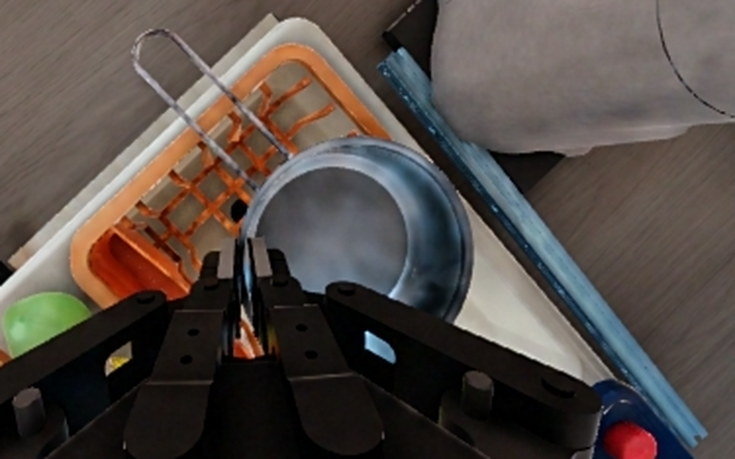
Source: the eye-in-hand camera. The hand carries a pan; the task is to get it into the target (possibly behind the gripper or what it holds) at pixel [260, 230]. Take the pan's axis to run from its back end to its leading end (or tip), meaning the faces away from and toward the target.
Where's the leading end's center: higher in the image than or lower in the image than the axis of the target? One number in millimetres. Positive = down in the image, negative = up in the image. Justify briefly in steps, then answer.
Leading end at (332, 246), target at (260, 230)
Gap along the axis ≈ 9.3 mm
Pushed straight in, it lands at (325, 241)
Its miss has a component of 12.4 px down in the image
Scale that way ≈ 2.01 px/mm
Offset = 12.4 / 2.01 = 6.2 mm
Answer: 6.2

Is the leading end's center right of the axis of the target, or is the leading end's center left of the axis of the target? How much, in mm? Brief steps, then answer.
Leading end at (332, 246), target at (260, 230)
Gap along the axis ≈ 9.3 mm
Pushed straight in, it lands at (325, 241)
Its miss has a component of 65.7 px right
Scale that way ≈ 2.0 px/mm
Offset = 65.7 / 2.0 = 32.8 mm
Answer: Right, 32.8 mm

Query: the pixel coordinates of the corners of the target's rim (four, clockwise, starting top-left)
(74, 259), (295, 47), (432, 203), (226, 401)

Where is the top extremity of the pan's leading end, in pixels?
(332, 155)

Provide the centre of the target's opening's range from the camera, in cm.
19.2 cm

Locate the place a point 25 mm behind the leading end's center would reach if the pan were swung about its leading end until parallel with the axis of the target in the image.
(353, 260)

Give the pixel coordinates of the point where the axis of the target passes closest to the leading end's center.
(263, 234)
